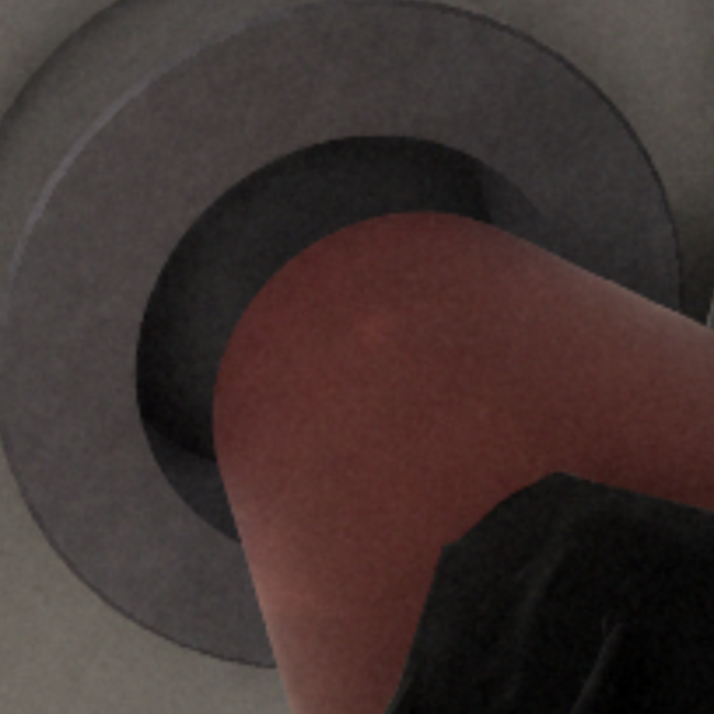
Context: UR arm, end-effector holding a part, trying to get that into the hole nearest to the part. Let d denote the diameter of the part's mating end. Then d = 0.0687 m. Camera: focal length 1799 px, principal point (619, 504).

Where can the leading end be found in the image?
(402, 396)

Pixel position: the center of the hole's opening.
(367, 361)

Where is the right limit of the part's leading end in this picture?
(579, 365)

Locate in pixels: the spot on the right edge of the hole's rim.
(577, 325)

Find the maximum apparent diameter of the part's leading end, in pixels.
386

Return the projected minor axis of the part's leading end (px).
338

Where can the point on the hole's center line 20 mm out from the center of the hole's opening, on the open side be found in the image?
(409, 409)

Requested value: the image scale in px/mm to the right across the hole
6.3

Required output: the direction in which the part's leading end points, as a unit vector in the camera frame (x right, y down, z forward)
[-0.41, -0.41, 0.81]

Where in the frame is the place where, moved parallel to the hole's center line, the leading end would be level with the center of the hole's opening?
(397, 390)

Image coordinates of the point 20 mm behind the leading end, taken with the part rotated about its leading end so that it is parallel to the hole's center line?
(445, 446)

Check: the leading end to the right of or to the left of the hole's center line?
right

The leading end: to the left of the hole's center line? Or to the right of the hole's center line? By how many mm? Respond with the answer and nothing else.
5 mm right

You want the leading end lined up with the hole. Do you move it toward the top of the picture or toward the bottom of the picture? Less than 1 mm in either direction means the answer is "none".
up

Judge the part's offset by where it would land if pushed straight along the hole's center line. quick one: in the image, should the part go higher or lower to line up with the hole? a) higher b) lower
a
